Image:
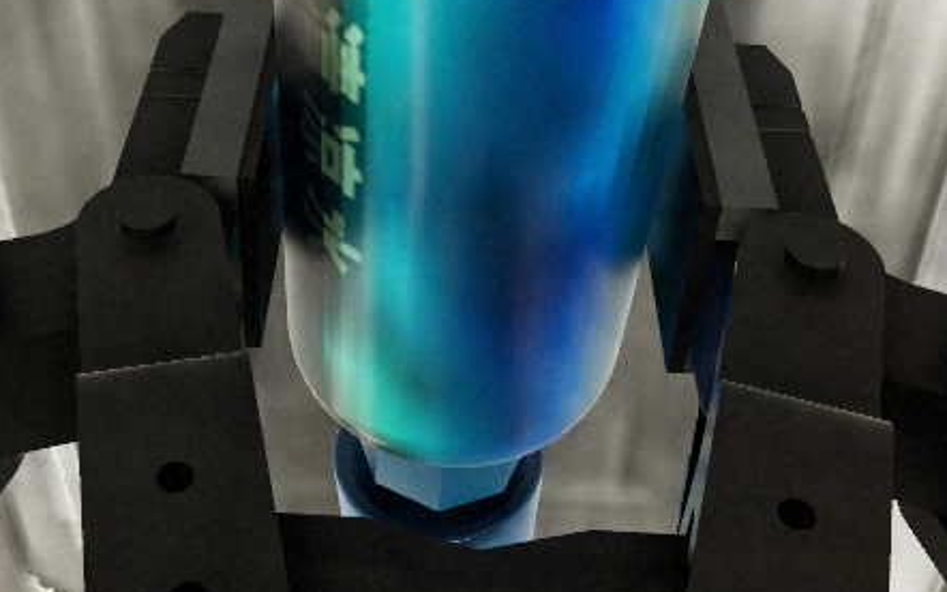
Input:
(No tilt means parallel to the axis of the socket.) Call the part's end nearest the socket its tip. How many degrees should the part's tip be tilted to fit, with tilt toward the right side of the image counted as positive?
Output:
3°

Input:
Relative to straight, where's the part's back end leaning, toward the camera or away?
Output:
It's leaning toward the camera.

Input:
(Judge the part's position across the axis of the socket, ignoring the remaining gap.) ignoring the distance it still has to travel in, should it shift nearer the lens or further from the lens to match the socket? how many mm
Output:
further from the lens, 1.7 mm

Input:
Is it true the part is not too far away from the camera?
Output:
Yes

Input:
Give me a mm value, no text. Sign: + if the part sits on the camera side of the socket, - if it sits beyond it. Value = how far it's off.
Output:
1.7
